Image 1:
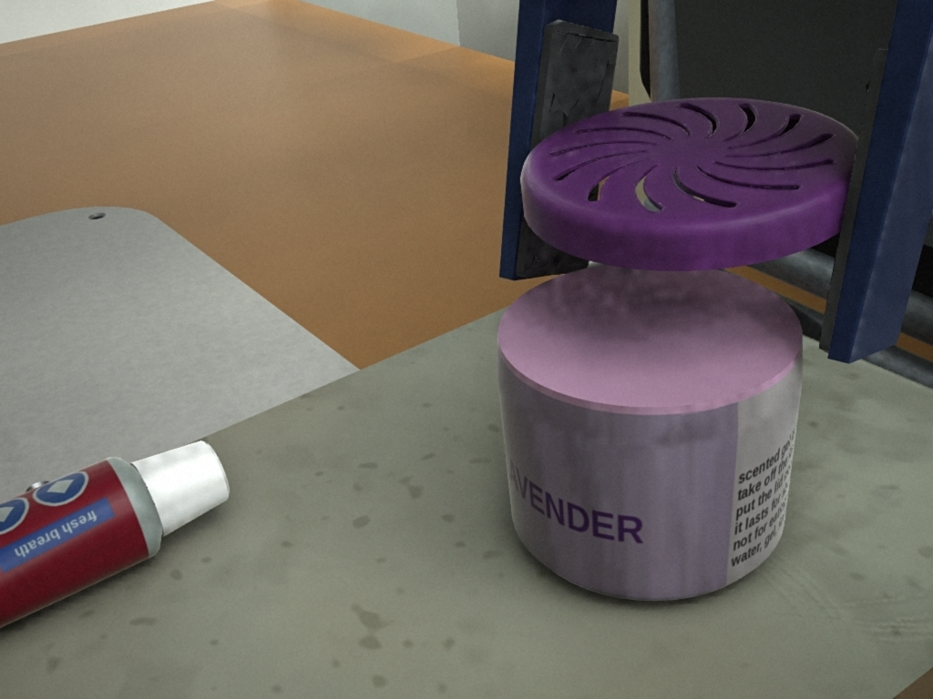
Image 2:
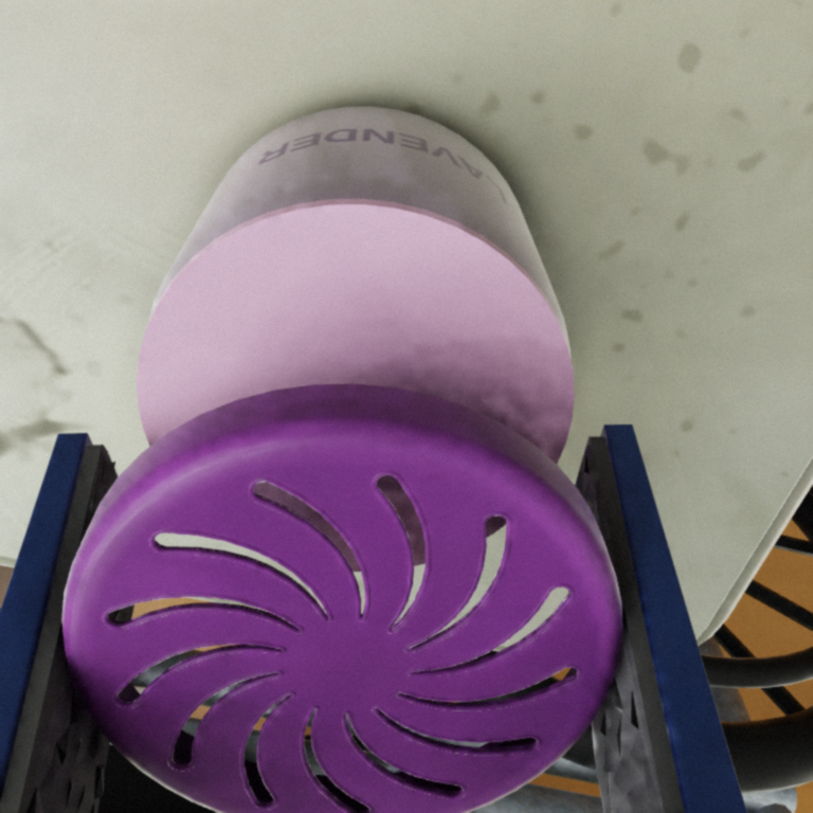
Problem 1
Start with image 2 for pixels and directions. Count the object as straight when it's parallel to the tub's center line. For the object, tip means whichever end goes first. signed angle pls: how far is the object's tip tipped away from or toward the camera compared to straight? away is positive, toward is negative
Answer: +3.1°

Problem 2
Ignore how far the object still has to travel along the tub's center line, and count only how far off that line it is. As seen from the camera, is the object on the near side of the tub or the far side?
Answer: far

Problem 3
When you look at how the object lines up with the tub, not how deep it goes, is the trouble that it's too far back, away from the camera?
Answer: Yes

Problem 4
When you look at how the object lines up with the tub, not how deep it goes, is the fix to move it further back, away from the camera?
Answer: No
